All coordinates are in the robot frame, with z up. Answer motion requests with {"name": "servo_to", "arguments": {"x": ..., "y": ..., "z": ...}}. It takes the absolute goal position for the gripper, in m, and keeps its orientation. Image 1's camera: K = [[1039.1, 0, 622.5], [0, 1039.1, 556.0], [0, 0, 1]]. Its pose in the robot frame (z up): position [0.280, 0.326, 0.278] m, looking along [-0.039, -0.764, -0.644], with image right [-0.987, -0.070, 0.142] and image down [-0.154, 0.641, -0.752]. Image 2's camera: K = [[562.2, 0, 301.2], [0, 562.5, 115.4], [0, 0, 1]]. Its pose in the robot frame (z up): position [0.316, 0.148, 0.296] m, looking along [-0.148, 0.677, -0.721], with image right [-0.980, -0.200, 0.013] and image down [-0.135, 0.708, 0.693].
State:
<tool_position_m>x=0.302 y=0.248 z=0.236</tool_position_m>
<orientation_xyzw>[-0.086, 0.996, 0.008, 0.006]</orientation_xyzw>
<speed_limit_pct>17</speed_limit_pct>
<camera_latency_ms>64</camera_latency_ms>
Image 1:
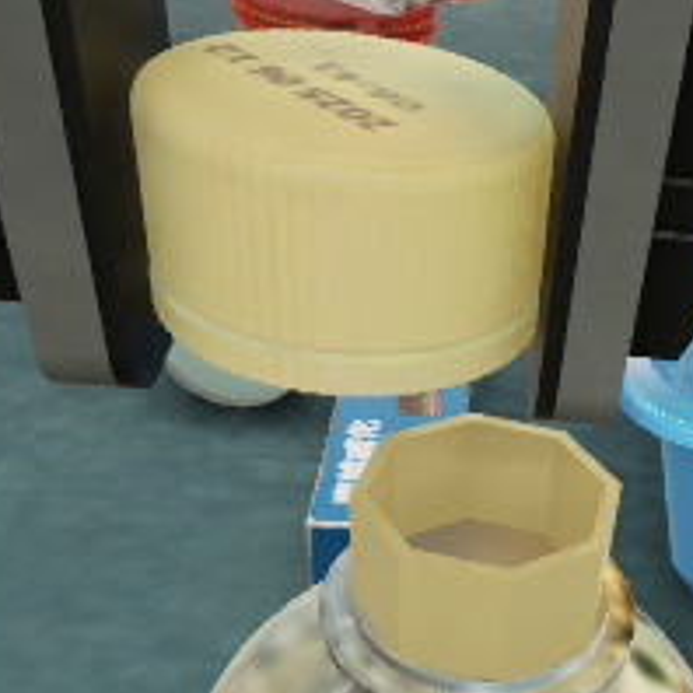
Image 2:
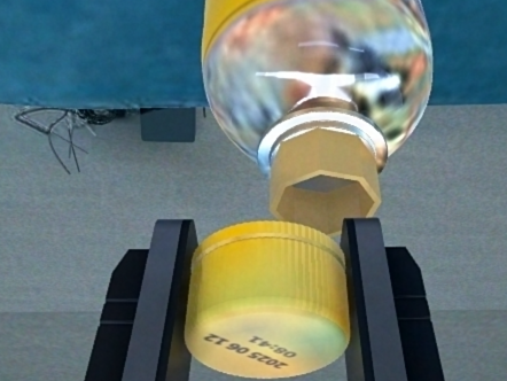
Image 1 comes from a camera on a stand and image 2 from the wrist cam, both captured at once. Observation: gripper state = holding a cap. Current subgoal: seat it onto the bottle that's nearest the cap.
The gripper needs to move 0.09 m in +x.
{"name": "servo_to", "arguments": {"x": 0.392, "y": 0.248, "z": 0.236}}
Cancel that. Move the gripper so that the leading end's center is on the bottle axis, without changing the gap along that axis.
{"name": "servo_to", "arguments": {"x": 0.289, "y": 0.249, "z": 0.236}}
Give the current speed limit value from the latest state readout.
17%
